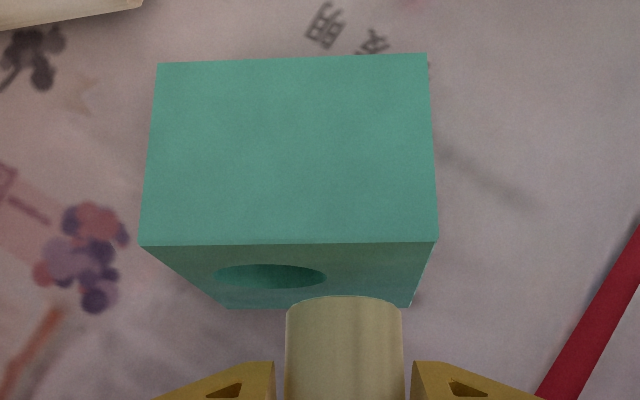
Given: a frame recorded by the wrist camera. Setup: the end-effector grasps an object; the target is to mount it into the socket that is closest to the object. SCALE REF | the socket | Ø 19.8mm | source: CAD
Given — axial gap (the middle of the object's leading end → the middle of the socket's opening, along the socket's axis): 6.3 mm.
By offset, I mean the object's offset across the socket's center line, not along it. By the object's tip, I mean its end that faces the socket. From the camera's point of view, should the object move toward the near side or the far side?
Toward the far side.

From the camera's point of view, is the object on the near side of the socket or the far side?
The near side.

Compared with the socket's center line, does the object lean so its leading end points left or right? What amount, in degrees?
0°

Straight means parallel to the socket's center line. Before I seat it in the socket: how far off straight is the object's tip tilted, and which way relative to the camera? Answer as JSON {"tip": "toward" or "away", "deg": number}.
{"tip": "away", "deg": 7}

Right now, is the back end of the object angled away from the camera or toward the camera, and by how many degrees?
Toward the camera, 7 degrees

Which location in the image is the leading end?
(343, 311)

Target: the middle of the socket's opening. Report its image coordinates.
(270, 277)

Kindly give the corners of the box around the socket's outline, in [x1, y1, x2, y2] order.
[211, 264, 327, 288]

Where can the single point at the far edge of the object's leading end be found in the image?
(340, 326)

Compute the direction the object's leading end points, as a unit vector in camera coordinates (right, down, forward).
[0.01, -0.89, 0.45]

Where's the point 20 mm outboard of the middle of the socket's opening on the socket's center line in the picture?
(265, 398)

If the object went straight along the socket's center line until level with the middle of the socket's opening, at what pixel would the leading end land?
(343, 274)
